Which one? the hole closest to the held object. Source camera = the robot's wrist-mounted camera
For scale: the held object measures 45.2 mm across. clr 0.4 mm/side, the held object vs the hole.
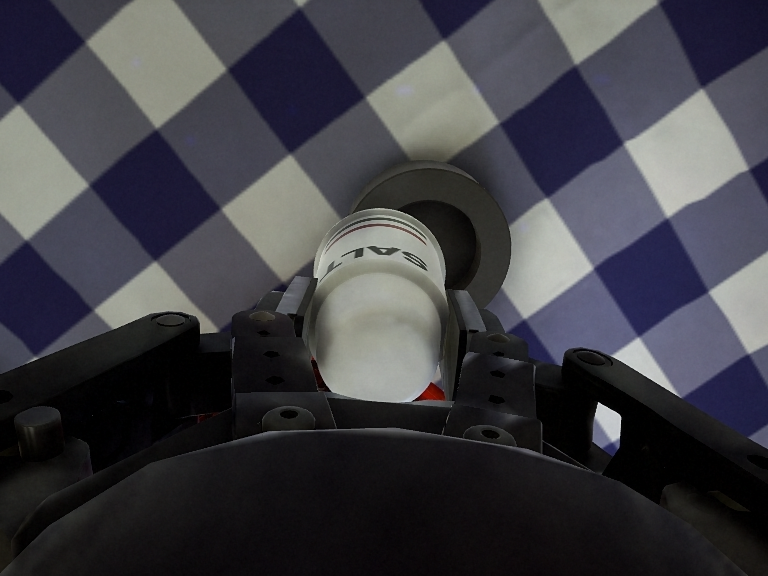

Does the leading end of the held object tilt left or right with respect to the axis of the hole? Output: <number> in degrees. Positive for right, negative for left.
1
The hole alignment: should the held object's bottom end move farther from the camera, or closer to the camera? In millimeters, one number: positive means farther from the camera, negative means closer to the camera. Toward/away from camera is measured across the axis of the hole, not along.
11
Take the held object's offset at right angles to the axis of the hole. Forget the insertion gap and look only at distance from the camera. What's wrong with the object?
Too close to the camera.
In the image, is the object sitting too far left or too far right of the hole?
Left
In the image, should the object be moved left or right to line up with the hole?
Right
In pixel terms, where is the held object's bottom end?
(379, 271)
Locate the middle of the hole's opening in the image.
(427, 254)
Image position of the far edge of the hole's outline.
(436, 303)
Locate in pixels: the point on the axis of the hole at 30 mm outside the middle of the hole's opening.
(434, 275)
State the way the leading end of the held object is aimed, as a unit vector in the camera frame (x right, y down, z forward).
[0.00, -0.32, 0.95]
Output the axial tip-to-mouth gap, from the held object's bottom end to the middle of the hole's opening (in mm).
46 mm
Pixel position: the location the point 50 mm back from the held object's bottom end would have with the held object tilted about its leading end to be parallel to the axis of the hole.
(382, 327)
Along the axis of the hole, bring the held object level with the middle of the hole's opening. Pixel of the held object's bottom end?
(377, 239)
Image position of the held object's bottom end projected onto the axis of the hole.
(439, 289)
